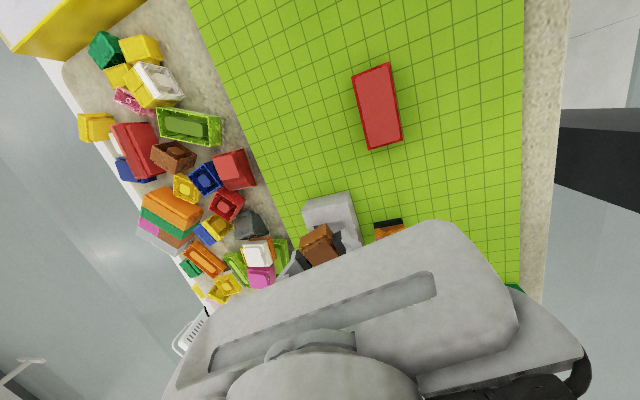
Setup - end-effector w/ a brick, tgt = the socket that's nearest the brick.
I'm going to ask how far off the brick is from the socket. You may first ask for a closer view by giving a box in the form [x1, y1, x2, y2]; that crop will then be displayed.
[270, 190, 380, 300]
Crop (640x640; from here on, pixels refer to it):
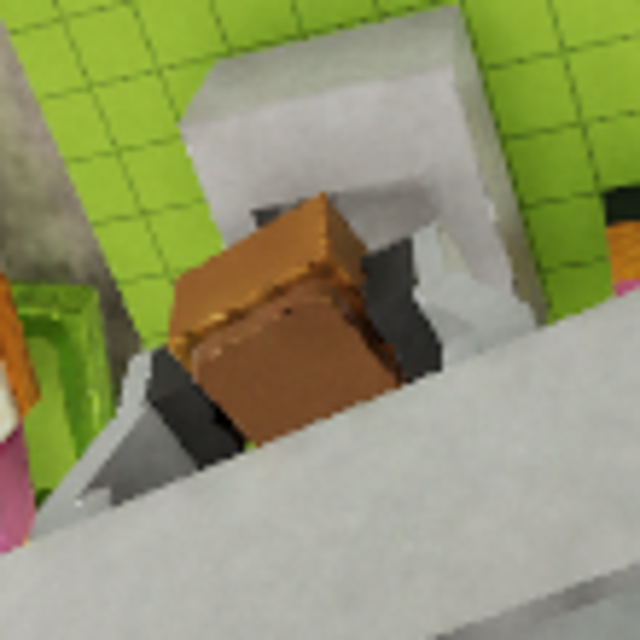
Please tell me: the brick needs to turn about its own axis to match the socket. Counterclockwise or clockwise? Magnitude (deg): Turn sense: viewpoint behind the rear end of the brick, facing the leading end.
clockwise, 16°
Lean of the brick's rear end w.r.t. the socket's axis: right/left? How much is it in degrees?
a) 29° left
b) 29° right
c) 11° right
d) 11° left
c
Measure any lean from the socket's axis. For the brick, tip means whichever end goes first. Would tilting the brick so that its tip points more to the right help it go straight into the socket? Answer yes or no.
yes
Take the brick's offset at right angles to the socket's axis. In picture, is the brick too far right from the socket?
No
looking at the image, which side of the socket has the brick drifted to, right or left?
left
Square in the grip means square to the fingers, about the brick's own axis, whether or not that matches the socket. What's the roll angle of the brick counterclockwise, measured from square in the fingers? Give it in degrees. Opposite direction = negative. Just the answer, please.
6
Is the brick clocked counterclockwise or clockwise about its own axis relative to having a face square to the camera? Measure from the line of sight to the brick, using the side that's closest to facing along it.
counterclockwise
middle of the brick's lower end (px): (298, 297)
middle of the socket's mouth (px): (361, 269)
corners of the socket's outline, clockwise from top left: (250, 210), (423, 175), (472, 329), (305, 355)
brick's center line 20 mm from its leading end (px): (300, 370)
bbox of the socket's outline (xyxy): [250, 175, 472, 355]
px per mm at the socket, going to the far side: 4.4
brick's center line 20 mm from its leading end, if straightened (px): (276, 368)
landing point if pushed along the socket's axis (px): (310, 256)
